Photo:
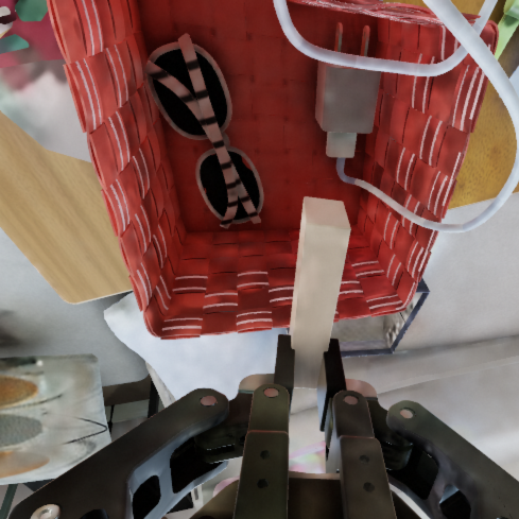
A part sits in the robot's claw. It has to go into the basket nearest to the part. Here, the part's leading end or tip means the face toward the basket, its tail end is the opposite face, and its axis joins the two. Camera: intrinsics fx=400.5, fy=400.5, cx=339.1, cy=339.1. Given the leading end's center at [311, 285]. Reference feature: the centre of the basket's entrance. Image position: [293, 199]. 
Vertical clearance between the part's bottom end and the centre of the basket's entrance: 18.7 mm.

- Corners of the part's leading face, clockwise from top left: [303, 195], [343, 200], [317, 353], [286, 351]
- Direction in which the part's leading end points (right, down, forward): [-0.10, -0.63, 0.77]
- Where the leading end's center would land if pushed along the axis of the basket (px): [303, 260]
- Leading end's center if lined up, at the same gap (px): [301, 223]
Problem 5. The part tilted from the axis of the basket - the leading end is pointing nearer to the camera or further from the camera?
Further
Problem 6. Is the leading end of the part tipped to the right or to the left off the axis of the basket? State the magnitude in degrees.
6° right
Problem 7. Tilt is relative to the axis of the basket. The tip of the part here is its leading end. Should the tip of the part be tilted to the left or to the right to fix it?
The tip should be tilted to the left.
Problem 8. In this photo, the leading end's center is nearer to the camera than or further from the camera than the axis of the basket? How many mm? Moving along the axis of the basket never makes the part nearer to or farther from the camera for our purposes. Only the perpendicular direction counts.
29.6 mm further
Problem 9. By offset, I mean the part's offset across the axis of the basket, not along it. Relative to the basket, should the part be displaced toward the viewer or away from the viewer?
Toward the viewer
